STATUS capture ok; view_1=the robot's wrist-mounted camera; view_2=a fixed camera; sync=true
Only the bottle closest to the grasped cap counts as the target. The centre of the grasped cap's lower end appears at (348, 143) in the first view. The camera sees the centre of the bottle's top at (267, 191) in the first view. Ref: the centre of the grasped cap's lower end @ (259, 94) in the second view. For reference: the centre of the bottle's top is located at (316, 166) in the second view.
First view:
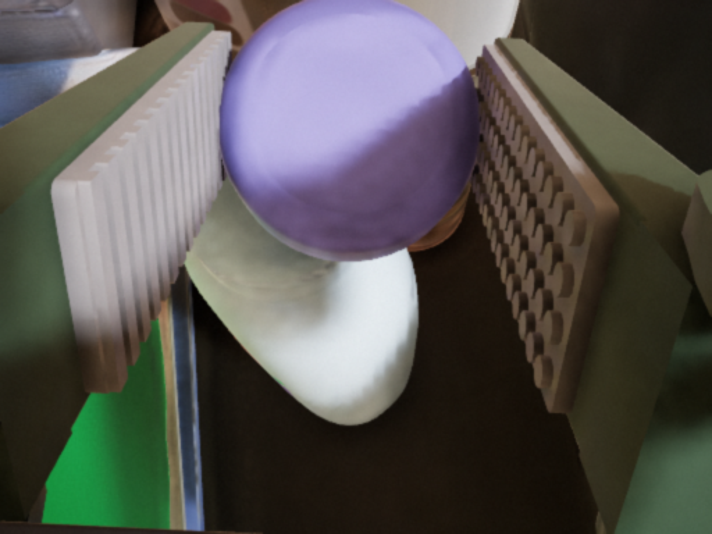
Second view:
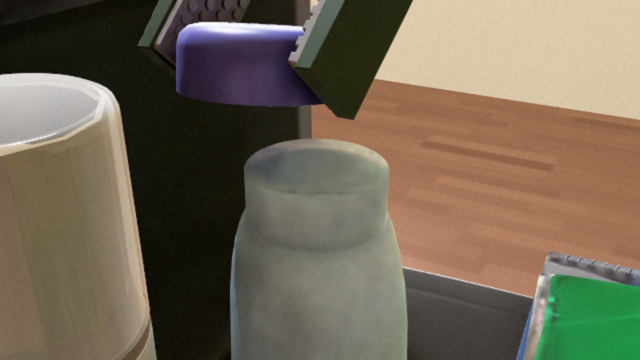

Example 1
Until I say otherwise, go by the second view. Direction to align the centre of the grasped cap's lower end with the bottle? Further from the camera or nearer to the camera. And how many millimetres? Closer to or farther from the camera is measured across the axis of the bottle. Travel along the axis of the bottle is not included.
Nearer, 8.7 mm
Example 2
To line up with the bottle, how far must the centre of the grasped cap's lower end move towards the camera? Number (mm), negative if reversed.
+8.7
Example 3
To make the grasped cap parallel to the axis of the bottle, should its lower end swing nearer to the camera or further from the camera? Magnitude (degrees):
Further, 12 degrees
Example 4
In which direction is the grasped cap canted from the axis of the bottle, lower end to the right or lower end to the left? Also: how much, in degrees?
Left, 3 degrees
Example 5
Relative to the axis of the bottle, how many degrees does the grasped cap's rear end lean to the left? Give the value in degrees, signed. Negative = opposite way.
-3
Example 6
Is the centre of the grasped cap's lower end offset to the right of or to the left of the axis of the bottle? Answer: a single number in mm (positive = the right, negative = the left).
-14.7
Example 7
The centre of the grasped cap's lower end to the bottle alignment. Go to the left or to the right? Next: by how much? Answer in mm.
Right, 14.7 mm
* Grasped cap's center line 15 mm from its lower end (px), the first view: (350, 116)
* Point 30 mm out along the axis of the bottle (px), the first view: (237, 115)
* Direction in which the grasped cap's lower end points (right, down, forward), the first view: [-0.03, 0.10, 0.99]
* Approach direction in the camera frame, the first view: [0.04, 0.30, 0.95]
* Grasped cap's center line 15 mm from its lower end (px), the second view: (260, 35)
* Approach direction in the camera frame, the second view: [-0.01, 0.89, 0.45]
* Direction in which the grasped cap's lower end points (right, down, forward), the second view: [-0.05, 0.97, 0.25]
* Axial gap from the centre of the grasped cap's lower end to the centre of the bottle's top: 17.1 mm
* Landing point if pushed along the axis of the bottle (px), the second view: (261, 154)
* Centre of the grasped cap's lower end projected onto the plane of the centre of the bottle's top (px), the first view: (353, 183)
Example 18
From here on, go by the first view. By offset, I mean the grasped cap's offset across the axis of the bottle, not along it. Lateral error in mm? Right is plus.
16.8 mm
